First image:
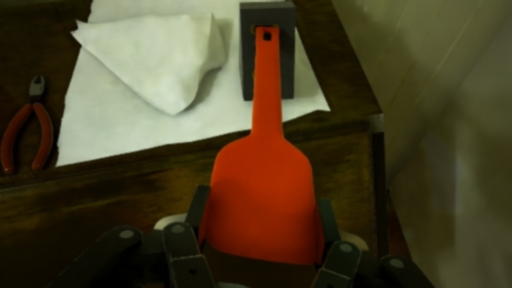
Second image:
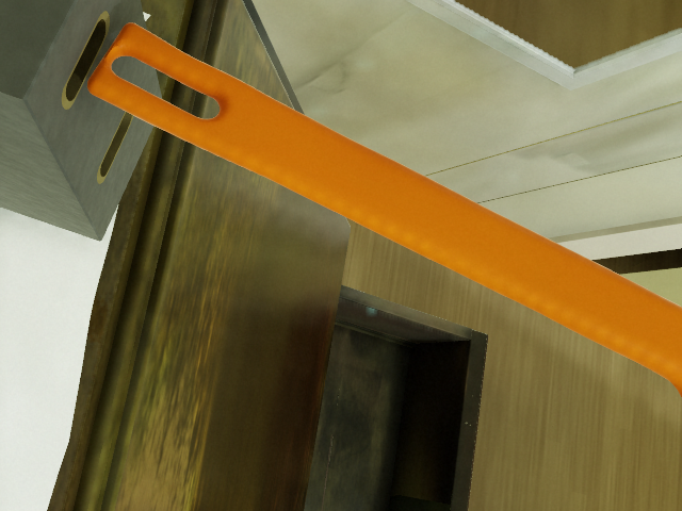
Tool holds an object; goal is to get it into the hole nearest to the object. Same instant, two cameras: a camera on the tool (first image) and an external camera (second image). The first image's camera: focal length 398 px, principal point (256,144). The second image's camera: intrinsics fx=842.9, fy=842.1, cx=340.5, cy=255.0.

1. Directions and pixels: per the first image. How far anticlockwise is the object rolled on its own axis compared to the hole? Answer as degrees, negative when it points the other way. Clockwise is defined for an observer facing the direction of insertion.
-3
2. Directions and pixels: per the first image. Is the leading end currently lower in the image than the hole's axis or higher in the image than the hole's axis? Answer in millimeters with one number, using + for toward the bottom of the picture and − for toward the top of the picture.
-0.5
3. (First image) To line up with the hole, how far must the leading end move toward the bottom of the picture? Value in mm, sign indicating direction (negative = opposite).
0.5
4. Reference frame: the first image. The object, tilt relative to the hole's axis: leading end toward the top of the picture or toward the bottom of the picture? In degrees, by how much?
10° up
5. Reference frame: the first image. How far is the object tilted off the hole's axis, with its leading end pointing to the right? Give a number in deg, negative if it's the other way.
5
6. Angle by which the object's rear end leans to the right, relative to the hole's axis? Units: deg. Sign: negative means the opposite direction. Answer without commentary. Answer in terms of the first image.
-5
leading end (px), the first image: (267,29)
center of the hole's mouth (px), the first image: (264,29)
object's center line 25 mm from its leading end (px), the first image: (267,40)
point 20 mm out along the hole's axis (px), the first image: (266,34)
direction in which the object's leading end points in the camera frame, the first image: [0.03, -0.63, 0.77]
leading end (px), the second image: (104,54)
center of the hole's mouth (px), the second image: (86,60)
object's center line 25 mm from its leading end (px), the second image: (196,101)
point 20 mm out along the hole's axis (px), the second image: (162,85)
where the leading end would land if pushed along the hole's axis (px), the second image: (90,50)
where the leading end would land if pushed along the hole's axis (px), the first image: (267,28)
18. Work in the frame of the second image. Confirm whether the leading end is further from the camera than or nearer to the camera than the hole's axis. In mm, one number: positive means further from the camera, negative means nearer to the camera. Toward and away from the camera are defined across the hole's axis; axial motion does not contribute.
0.8
